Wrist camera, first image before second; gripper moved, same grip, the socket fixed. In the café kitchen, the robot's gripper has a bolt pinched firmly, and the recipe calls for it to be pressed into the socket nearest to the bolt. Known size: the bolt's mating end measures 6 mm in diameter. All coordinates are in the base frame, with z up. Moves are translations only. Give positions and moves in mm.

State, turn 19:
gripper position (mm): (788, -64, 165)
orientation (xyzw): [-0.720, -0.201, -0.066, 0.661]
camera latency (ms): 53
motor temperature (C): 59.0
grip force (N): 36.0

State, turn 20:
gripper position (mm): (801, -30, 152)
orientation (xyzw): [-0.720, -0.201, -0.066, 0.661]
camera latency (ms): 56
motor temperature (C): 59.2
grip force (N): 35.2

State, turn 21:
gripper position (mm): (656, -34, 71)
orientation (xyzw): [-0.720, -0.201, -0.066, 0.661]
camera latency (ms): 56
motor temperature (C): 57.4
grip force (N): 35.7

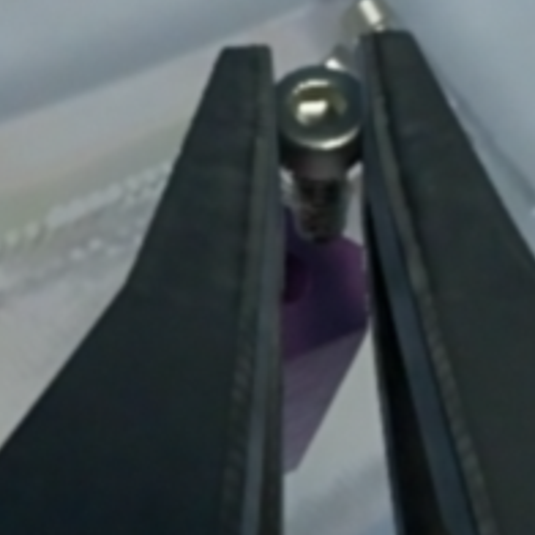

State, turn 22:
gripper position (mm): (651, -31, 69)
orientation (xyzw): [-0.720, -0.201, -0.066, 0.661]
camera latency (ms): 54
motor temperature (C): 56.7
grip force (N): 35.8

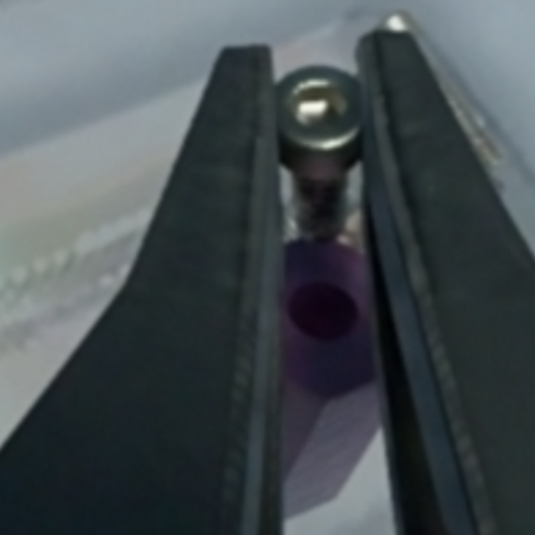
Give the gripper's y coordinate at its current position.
-31 mm

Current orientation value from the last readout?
[-0.720, -0.201, -0.066, 0.661]

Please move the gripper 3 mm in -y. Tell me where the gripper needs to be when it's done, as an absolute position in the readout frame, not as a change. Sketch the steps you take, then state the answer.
Now at (651, -31, 69)
Move by (0, -3, 0)
x: 651 + 0 = 651
y: -31 - 3 = -34
z: 69 + 0 = 69
Answer: (651, -34, 69)

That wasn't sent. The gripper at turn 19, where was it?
(788, -64, 165)
